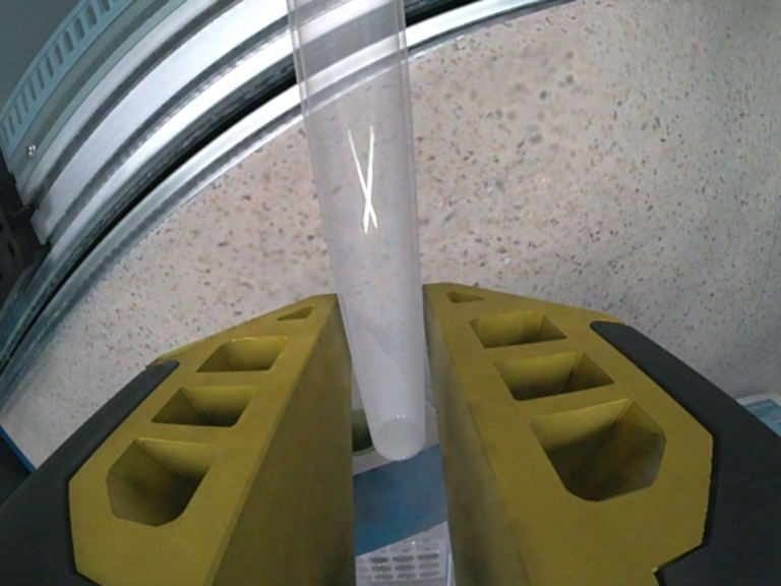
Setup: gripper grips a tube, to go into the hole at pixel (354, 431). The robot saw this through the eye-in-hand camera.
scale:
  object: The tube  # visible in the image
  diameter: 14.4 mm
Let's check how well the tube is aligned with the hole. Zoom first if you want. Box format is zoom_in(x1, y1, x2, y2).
zoom_in(220, 246, 560, 586)
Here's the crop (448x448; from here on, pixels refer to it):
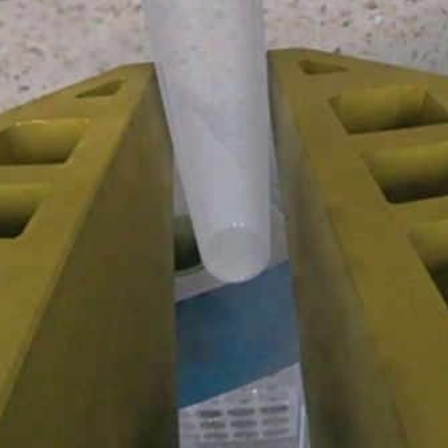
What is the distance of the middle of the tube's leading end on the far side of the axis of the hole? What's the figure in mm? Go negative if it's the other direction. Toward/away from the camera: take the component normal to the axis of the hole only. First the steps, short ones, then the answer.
Leading end at [235, 252], hole at [177, 244]
Gap along the axis ≈ 5.0 mm
Pushed straight in, it lands at [237, 268]
Its miss has a component of 33.2 px to the near side
Scale that way ≈ 3.11 px/mm
Offset = 33.2 / 3.11 = 10.7 mm
=> -10.7
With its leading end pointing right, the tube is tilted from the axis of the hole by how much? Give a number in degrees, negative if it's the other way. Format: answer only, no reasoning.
2
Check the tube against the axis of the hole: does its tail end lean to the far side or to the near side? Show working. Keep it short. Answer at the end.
If it were straight, the tube would be seen about 45° from end-on
It's seen about 29° from end-on
Its tail end leans 45 - 29 = 16° to the near side, so its leading end points to the far side
=> Near side
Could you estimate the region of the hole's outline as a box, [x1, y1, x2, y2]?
[140, 220, 214, 271]
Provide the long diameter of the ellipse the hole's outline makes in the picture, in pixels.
75 px
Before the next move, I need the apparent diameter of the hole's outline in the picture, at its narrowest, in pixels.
50 px
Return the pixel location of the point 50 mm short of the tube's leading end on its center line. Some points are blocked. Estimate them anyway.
[210, 63]
